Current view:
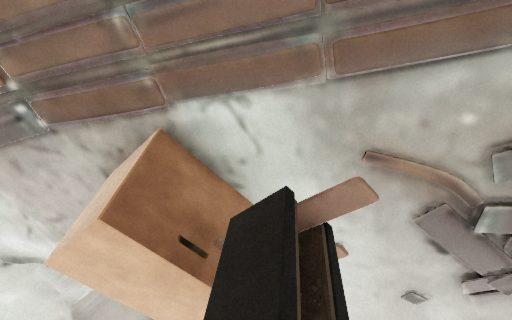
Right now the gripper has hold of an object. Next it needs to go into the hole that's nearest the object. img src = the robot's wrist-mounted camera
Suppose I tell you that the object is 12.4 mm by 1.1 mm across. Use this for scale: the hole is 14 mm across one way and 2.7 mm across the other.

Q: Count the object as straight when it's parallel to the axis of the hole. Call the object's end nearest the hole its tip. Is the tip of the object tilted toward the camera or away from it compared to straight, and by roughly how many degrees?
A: Away from the camera, 1.6°

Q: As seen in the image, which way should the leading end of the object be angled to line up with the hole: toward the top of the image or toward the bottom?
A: bottom

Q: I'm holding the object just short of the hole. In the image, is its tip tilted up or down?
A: Up

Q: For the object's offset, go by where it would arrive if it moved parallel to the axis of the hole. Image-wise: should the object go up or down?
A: Up

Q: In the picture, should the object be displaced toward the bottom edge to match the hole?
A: No

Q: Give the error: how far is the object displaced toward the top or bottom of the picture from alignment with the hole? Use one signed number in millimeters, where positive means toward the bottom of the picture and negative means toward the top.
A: +6.3 mm

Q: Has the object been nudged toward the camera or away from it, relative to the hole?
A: Away from it
